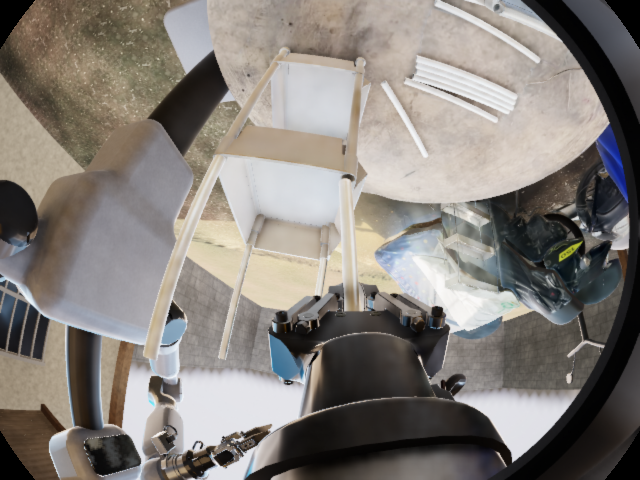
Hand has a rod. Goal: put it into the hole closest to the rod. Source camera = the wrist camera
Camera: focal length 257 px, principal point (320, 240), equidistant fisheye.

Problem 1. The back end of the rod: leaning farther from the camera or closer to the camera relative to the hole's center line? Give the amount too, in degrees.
closer, 1°
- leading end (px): (345, 182)
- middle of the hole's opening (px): (348, 178)
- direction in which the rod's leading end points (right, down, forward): [0.00, -0.89, 0.46]
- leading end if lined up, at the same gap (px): (347, 180)
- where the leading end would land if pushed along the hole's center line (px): (345, 179)
